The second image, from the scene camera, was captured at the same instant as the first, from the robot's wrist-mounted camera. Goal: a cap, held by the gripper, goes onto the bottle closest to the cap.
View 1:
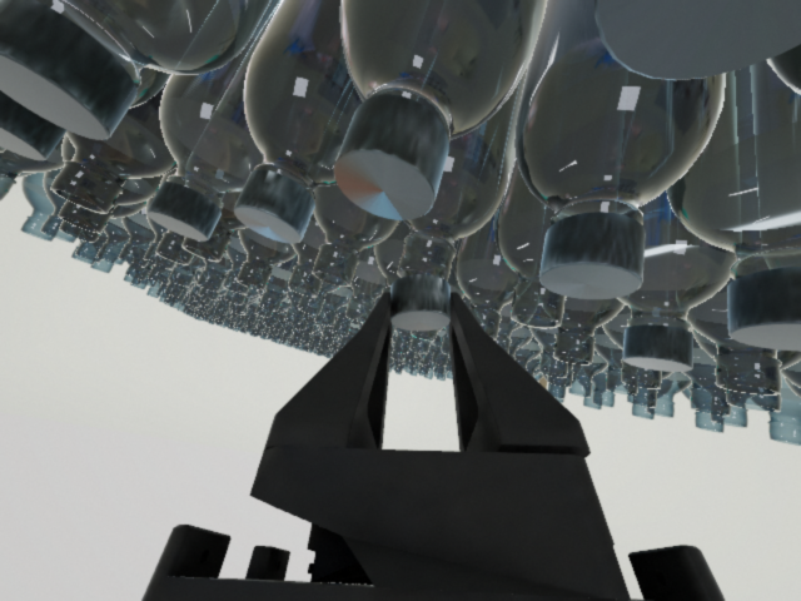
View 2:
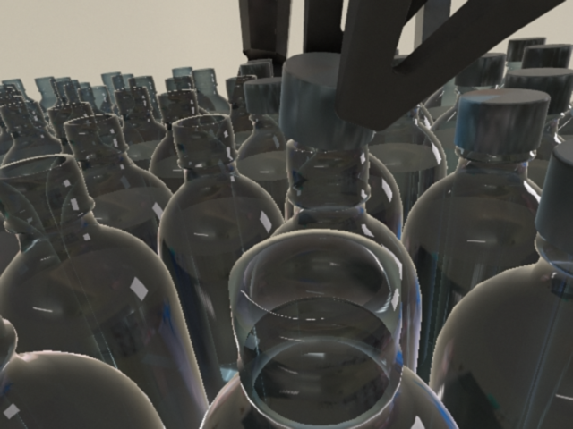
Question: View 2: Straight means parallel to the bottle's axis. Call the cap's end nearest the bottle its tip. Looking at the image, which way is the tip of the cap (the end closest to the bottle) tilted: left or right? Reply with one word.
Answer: left
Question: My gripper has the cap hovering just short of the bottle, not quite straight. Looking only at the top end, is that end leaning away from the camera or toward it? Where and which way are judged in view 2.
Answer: Toward the camera.
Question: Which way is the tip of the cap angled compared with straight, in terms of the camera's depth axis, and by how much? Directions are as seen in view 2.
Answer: Away from the camera, 12°
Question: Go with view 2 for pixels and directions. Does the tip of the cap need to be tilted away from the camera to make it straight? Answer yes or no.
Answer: no
